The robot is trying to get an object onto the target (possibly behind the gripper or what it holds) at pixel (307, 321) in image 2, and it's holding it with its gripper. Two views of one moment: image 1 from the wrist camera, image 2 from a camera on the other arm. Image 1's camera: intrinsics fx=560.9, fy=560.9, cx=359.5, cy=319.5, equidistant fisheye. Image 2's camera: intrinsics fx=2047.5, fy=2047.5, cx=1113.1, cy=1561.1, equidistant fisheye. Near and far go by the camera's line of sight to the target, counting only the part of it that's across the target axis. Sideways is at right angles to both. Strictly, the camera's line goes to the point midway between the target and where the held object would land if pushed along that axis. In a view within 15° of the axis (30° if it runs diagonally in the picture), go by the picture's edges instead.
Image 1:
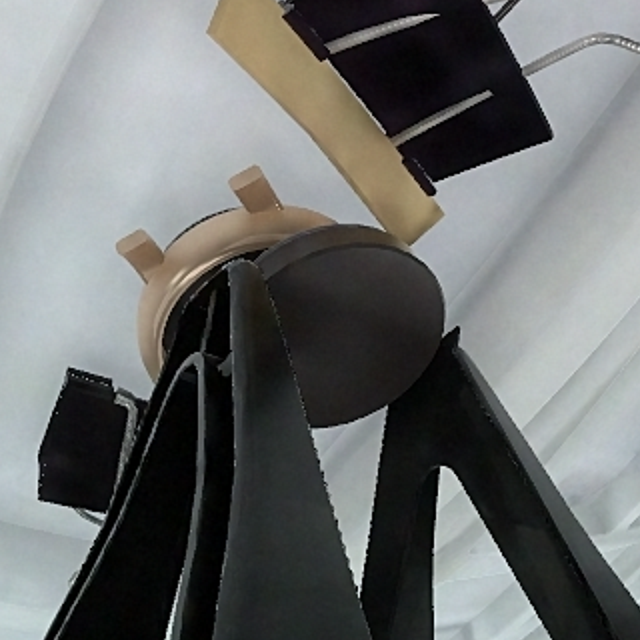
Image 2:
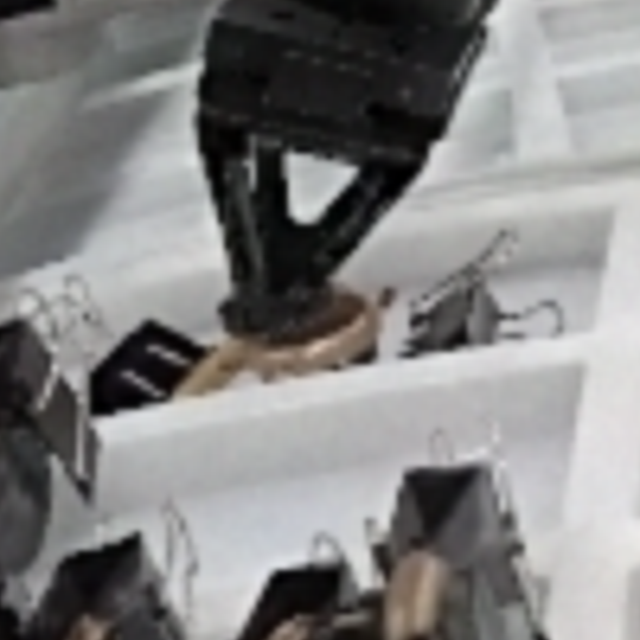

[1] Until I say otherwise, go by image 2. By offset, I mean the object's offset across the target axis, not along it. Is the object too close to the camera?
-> No.
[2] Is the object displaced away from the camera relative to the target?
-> Yes
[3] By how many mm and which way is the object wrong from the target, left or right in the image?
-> 6.6 mm left
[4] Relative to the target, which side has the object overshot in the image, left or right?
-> Left
